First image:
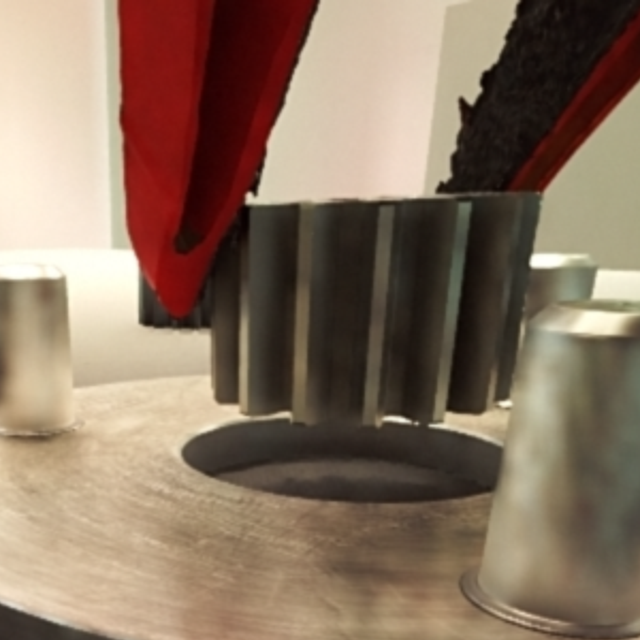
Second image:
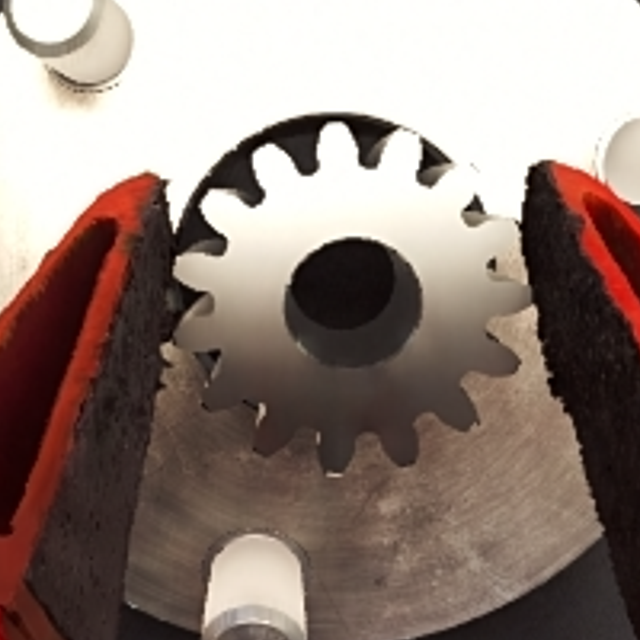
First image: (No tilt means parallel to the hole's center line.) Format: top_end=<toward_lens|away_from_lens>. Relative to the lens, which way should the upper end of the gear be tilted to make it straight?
top_end=away_from_lens
